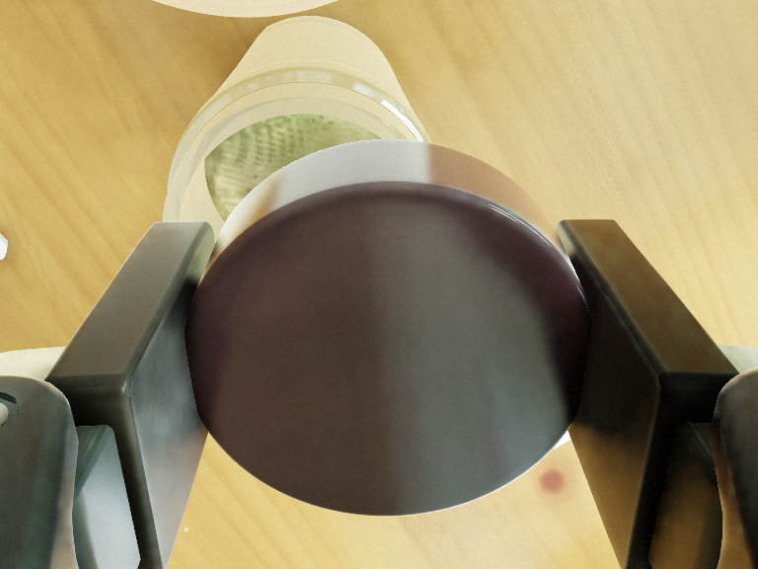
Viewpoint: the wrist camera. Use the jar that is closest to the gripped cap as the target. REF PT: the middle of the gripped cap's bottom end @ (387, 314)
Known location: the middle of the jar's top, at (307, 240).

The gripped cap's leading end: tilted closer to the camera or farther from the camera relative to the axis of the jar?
Closer

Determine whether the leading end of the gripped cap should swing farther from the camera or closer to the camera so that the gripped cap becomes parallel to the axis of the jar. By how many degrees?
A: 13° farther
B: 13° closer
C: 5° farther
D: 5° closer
C

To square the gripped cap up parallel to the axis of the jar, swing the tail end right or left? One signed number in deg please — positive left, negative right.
-4

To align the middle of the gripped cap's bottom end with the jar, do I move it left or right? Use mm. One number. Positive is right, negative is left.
-9.4

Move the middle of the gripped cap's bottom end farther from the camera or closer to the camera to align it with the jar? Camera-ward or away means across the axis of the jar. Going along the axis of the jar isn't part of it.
Closer
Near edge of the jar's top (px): (293, 95)
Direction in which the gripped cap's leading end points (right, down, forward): [-0.01, -0.51, 0.86]
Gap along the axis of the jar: 14.8 mm
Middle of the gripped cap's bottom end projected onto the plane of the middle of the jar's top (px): (378, 264)
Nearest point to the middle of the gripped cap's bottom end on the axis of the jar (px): (305, 287)
